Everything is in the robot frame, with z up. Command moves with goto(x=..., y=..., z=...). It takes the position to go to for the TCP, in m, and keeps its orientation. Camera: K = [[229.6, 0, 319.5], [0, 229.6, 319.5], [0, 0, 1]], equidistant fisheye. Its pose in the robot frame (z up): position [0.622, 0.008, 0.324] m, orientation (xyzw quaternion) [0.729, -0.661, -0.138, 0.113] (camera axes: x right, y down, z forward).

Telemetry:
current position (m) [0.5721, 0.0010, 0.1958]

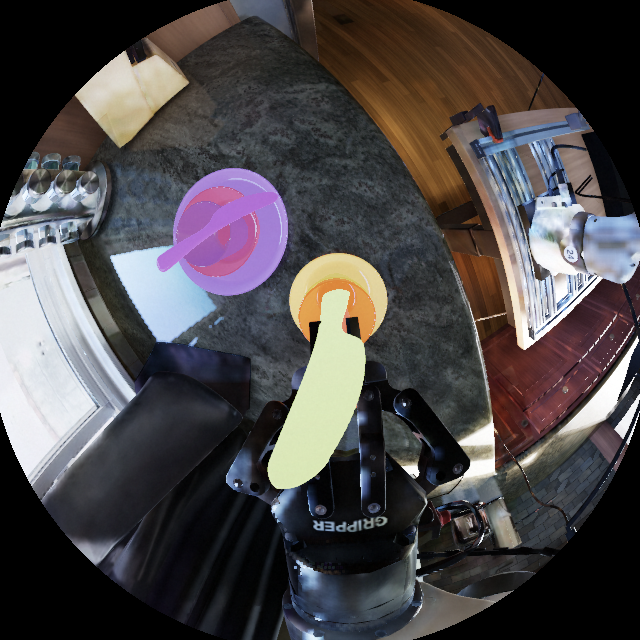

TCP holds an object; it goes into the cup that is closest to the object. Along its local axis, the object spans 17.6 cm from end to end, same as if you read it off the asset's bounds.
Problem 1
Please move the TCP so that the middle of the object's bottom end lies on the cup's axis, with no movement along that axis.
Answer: goto(x=0.5419, y=-0.0026, z=0.1958)
